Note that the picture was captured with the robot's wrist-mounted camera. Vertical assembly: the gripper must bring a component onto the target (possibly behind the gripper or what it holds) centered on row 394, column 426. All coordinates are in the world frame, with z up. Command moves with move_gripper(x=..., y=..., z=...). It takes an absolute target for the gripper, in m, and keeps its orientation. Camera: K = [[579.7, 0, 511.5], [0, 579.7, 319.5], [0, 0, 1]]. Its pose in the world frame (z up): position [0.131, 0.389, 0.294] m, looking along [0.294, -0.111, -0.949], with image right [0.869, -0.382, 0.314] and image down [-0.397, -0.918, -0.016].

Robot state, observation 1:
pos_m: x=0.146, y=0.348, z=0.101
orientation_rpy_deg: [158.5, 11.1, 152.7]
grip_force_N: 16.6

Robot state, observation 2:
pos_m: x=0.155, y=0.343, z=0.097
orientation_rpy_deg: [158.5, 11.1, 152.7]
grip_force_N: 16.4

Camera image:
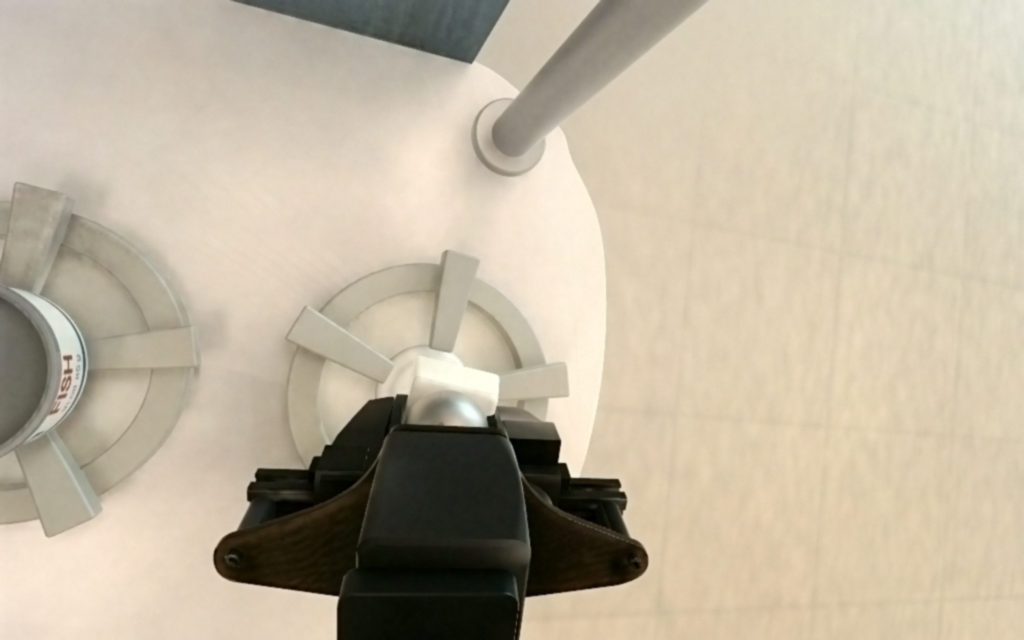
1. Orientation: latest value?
[158.5, 11.1, 152.7]

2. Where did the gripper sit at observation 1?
x=0.146, y=0.348, z=0.101

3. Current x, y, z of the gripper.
x=0.155, y=0.343, z=0.097

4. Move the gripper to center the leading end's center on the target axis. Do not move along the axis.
move_gripper(x=0.155, y=0.343, z=0.097)
